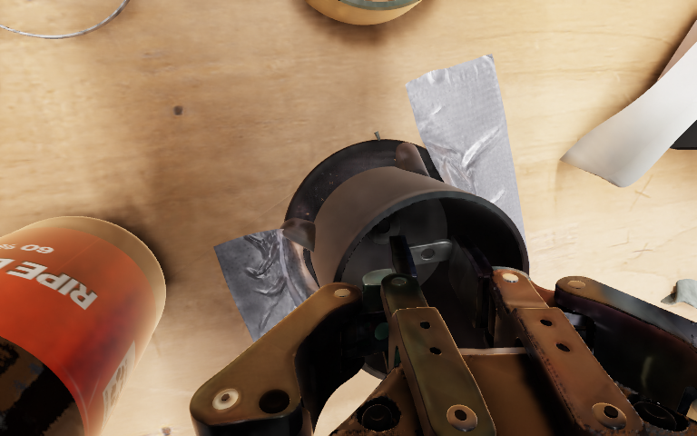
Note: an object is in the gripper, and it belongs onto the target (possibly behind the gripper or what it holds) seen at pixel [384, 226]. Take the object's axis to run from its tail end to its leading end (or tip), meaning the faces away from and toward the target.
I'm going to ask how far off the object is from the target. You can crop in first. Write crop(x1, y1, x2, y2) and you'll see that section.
crop(330, 190, 480, 340)
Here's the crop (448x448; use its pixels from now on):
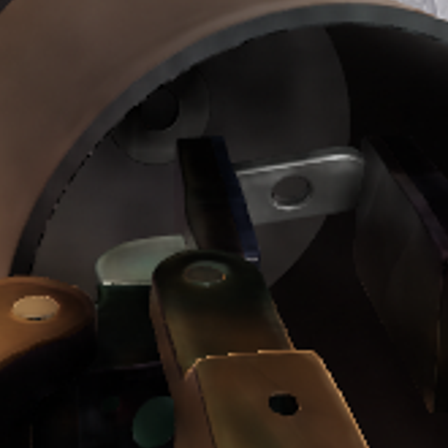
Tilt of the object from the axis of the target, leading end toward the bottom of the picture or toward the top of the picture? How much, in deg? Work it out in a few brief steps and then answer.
Leading end at (287, 181)
10 mm back along its center line: (300, 220)
If it were straight, that would be at (316, 204)
The difference has a component of 16.1 px toward the bottom of the picture
At about 6.79 px/mm, that's 16.1 / 6.79 = 2.4 mm
Its tail end leans asin(2.4 / 10) = 14° that way, so its leading end points toward the top of the picture
Answer: 14° up
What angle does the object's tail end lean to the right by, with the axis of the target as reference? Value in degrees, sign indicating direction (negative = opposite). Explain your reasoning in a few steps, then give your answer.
Leading end at (287, 181)
10 mm back along its center line: (300, 220)
If it were straight, that would be at (316, 204)
The difference has a component of 13.7 px to the left
At about 6.76 px/mm, that's 13.7 / 6.76 = 2.0 mm
Its tail end leans asin(2.0 / 10) = 12° that way, so its leading end points to the right
Answer: -12
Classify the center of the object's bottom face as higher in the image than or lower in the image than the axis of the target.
lower
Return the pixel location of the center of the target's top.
(160, 110)
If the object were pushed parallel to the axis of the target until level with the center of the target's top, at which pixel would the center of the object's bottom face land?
(210, 119)
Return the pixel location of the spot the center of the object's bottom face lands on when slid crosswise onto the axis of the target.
(229, 172)
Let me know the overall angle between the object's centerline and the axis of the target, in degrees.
18
